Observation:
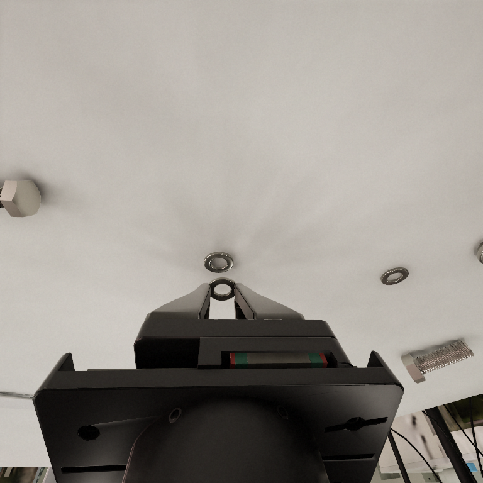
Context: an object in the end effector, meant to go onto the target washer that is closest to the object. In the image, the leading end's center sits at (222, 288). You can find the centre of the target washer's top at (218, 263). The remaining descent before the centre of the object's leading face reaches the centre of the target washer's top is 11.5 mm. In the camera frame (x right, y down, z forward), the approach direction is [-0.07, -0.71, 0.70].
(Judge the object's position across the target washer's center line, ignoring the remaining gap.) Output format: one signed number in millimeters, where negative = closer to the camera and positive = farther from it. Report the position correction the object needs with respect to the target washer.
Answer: -11.0
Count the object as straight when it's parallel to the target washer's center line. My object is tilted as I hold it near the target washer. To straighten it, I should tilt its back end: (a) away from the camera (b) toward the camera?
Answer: a
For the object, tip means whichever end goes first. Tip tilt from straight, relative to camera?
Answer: 11° away from the camera.
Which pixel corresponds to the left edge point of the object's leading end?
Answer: (207, 288)
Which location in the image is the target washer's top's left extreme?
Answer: (203, 264)
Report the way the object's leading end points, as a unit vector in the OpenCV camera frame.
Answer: [-0.06, -0.56, 0.82]
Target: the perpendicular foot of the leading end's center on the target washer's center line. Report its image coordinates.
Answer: (219, 278)
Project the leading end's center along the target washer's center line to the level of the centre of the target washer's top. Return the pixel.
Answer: (222, 274)
